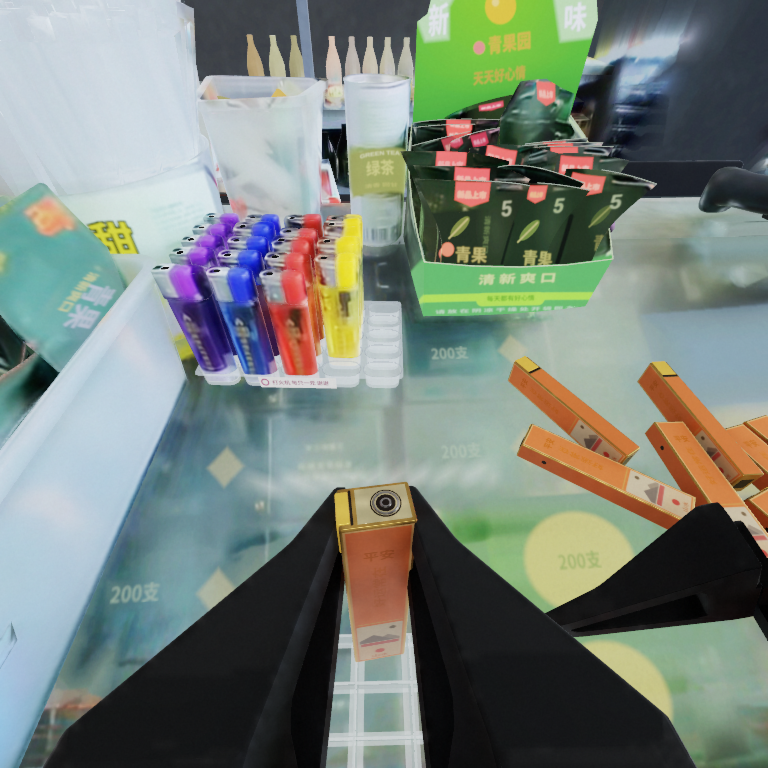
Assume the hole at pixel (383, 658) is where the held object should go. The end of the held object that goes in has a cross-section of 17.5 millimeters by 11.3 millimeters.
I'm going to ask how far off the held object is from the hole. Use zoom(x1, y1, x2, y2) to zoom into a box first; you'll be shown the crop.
zoom(320, 570, 490, 740)
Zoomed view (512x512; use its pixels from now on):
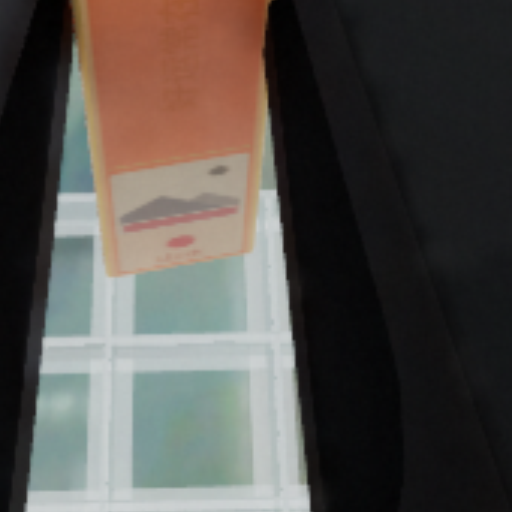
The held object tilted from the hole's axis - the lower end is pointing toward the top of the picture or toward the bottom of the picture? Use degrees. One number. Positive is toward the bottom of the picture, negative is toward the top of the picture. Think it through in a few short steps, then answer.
Lower end at (174, 212)
30 mm back along its center line: (172, 100)
If it were straight, that would be at (174, 150)
The difference has a component of 50.9 px toward the top of the picture
At about 11.19 px/mm, that's 50.9 / 11.19 = 4.5 mm
Its back end leans asin(4.5 / 30) = 9° that way, so its lower end points toward the bottom of the picture
=> 9
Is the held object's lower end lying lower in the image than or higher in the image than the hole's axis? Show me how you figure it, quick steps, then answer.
Lower end at (174, 212), hole at (190, 265)
Gap along the axis ≈ 3.7 mm
Pushed straight in, it lands at (174, 218)
Its miss has a component of 46.6 px toward the top of the picture
Scale that way ≈ 10.07 px/mm
Offset = 46.6 / 10.07 = 4.6 mm
=> Higher
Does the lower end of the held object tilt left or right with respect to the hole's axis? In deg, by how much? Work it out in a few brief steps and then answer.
Lower end at (174, 212)
30 mm back along its center line: (172, 100)
If it were straight, that would be at (174, 150)
The difference has a component of 2.6 px left
At about 9.85 px/mm, that's 2.6 / 9.85 = 0.3 mm
Its back end leans asin(0.3 / 30) = 1° that way, so its lower end points right
=> 1° right
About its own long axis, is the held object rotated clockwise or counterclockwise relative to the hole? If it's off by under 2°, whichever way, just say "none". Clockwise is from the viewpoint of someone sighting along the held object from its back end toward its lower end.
Counterclockwise
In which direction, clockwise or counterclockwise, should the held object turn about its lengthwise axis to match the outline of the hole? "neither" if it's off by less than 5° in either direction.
Clockwise
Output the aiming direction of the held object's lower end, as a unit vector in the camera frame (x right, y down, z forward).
[0.00, 0.79, 0.61]
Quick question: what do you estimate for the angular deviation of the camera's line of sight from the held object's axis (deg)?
19
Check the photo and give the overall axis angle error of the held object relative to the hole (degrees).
9
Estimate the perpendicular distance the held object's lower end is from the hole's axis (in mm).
5.0
